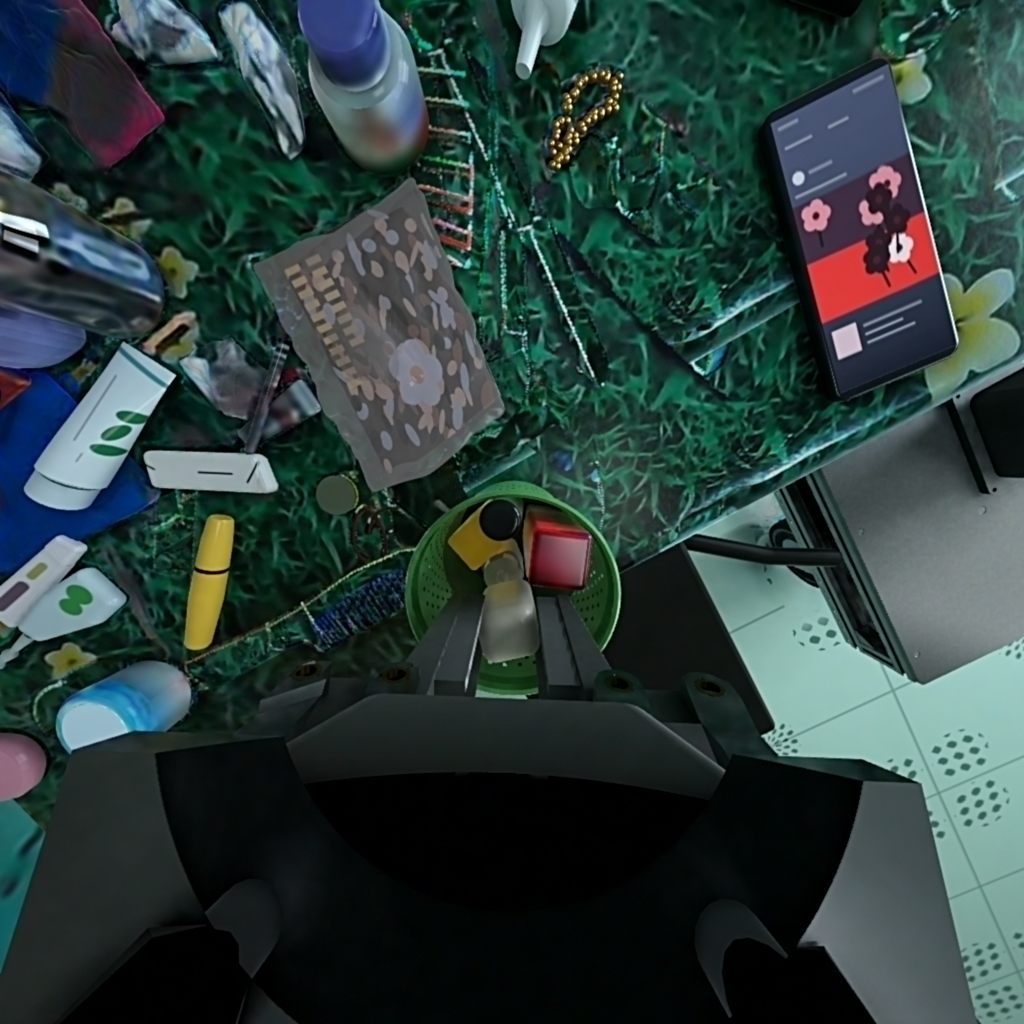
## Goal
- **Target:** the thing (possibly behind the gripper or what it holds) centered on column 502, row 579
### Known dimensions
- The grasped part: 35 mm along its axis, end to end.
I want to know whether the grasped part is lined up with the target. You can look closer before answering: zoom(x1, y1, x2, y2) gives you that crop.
zoom(450, 550, 550, 650)
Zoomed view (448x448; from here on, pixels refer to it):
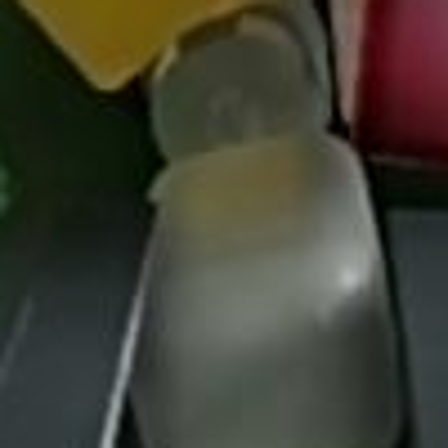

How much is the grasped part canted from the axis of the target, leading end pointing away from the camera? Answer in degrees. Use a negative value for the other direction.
+3

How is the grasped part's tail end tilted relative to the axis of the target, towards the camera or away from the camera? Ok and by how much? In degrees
3 deg towards
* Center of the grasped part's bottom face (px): (267, 238)
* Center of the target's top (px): (233, 130)
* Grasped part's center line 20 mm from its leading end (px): (264, 320)
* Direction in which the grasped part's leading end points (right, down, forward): [0.01, -0.11, 0.99]
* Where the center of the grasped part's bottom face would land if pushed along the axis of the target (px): (271, 129)
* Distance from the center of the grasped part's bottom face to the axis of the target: 4.5 mm
